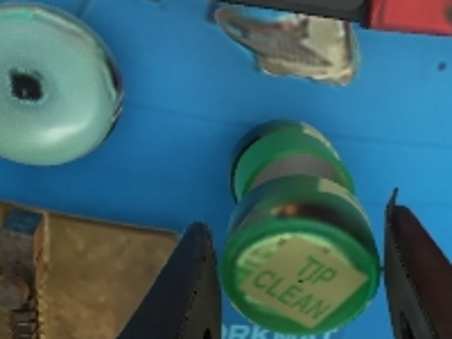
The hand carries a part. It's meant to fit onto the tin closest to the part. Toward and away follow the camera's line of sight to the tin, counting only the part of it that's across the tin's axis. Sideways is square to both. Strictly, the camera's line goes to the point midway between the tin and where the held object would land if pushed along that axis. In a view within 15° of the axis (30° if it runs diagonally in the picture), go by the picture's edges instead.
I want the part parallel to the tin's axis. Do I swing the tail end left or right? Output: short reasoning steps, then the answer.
Leading end at (299,238)
10 mm back along its center line: (300,262)
If it were straight, that would be at (310,261)
The difference has a component of 9.6 px left
At about 5.18 px/mm, that's 9.6 / 5.18 = 1.9 mm
Its tail end leans asin(1.9 / 10) = 11° that way, so its leading end points right
So: right

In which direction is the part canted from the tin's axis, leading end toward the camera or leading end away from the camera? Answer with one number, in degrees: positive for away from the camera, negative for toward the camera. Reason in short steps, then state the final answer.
Leading end at (299,238)
10 mm back along its center line: (300,262)
If it were straight, that would be at (310,261)
The difference has a component of 3.3 px toward the camera
At about 4.25 px/mm, that's 3.3 / 4.25 = 0.8 mm
Its tail end leans asin(0.8 / 10) = 5° that way, so its leading end points away from the camera
So: 5

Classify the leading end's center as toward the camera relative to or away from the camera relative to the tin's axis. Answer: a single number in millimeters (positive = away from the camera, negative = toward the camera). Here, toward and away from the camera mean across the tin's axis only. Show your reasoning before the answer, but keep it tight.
Leading end at (299,238), tin at (299,202)
Gap along the axis ≈ 10.2 mm
Pushed straight on, it lands at (289,218)
Its miss has a component of 11.0 px away from the camera
Scale that way ≈ 3.88 px/mm
Offset = 11.0 / 3.88 = 2.8 mm
So: 2.8
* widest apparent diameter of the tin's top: 117 px
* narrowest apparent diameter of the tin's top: 102 px
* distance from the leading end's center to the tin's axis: 4.6 mm
